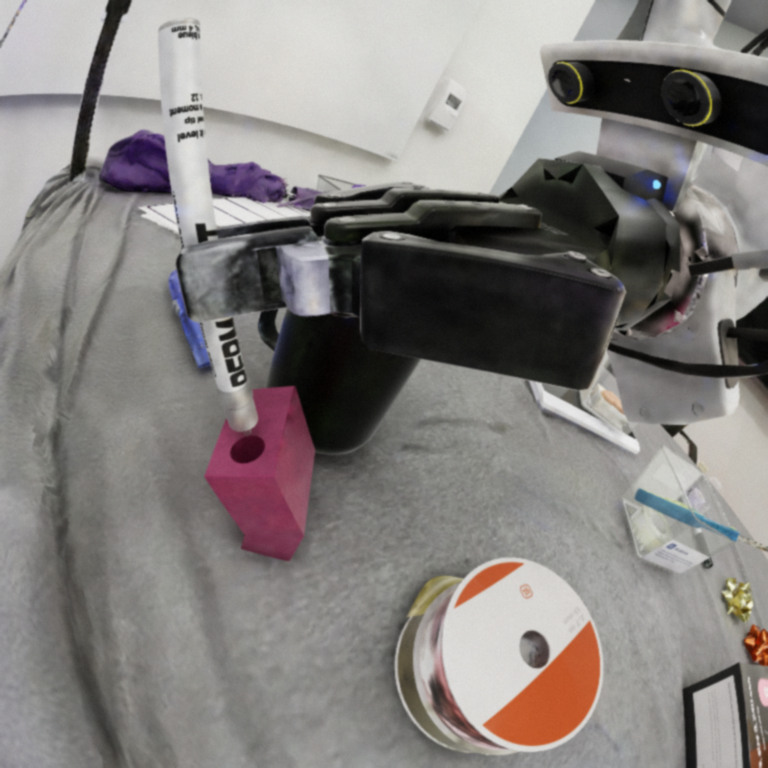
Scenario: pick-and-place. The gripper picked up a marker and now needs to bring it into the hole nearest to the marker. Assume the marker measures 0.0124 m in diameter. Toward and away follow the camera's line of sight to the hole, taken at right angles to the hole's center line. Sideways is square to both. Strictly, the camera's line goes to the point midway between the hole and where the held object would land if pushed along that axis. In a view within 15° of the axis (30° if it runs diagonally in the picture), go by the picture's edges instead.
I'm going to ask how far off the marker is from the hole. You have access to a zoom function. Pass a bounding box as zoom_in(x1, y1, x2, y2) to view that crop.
zoom_in(150, 310, 330, 490)
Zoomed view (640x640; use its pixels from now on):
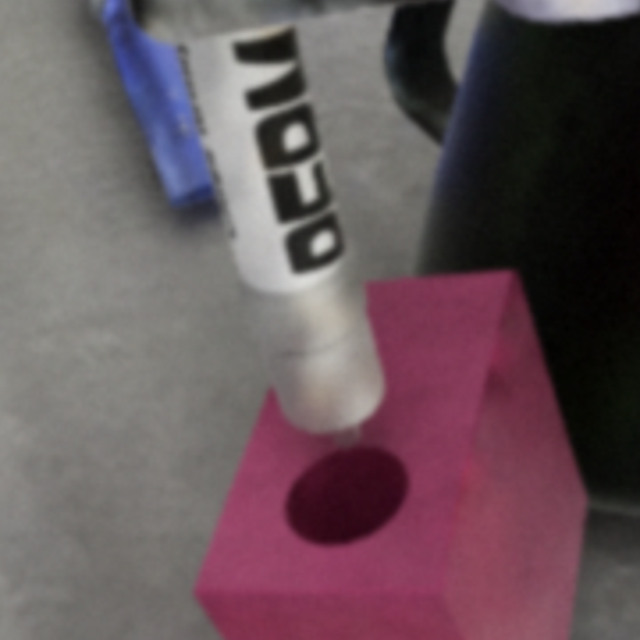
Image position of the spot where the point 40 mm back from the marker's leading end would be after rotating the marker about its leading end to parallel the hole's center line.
(220, 139)
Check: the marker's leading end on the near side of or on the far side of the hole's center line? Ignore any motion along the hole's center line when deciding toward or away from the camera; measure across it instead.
far side
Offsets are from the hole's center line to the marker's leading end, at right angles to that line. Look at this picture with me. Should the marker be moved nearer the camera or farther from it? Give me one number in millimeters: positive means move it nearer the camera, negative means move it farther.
+4.6 mm
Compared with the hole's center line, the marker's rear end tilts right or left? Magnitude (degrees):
right, 4.8 degrees
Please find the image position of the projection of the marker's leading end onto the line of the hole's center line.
(339, 480)
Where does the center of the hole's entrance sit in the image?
(346, 494)
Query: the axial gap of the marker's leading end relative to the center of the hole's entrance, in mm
2.3 mm
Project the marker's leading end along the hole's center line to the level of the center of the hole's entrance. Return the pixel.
(355, 458)
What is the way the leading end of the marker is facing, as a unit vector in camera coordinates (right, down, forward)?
[-0.01, 0.78, 0.62]
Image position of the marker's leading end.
(348, 444)
